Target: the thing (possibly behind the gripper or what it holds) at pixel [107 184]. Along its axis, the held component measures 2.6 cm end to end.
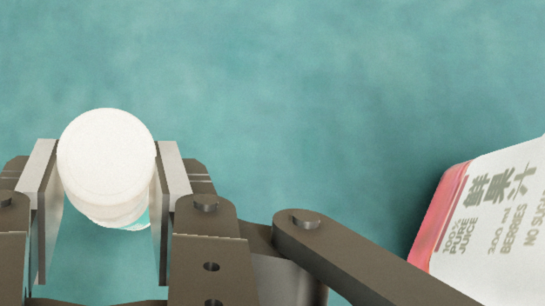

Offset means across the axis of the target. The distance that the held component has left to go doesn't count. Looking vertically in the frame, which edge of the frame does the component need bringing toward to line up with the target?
The bottom edge

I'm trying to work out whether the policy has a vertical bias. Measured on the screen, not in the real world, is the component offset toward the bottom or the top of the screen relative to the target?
Top

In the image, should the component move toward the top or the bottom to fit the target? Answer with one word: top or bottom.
bottom

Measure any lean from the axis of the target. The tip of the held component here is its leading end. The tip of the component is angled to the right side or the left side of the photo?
It is angled to the left side.

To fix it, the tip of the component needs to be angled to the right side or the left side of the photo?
It needs to be angled to the right side.

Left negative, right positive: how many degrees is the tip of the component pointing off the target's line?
-9°

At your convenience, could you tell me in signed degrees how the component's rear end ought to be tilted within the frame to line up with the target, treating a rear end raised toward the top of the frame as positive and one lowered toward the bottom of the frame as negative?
-5°

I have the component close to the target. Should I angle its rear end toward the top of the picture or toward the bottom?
Bottom

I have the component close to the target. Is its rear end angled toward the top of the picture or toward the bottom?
Top
